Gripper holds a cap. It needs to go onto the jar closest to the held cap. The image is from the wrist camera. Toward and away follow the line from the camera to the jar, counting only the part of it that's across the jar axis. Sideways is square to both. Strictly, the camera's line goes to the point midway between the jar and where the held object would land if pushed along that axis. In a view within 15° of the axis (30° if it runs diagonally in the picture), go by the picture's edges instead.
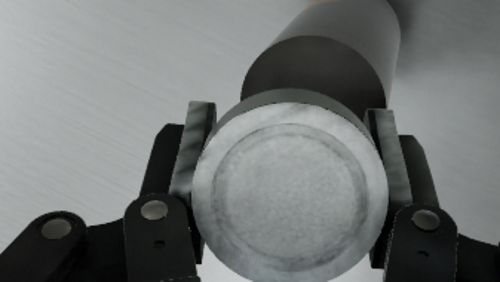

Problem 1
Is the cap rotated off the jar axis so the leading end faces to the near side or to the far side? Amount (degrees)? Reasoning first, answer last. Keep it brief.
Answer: Leading end at (289, 177)
10 mm back along its center line: (289, 194)
If it were straight, that would be at (279, 197)
The difference has a component of 6.3 px to the near side
At about 4.23 px/mm, that's 6.3 / 4.23 = 1.5 mm
Its rear end leans asin(1.5 / 10) = 9° that way, so its leading end points to the far side
So: far side, 9°

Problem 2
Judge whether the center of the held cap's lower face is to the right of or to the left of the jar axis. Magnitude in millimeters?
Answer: right, 2.3 mm

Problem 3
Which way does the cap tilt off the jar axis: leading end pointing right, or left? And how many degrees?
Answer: left, 9°

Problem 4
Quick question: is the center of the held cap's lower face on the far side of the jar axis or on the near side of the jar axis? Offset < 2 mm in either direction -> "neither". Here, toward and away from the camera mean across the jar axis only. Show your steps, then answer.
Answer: Leading end at (289, 177), jar at (311, 108)
Gap along the axis ≈ 37.0 mm
Pushed straight on, it lands at (315, 120)
Its miss has a component of 9.5 px to the far side
Scale that way ≈ 3.41 px/mm
Offset = 9.5 / 3.41 = 2.8 mm
So: far side

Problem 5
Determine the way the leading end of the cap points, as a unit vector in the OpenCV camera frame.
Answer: [0.03, -0.25, 0.97]

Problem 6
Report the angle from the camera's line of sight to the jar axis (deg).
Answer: 21°

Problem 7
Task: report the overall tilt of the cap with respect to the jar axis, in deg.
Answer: 12°
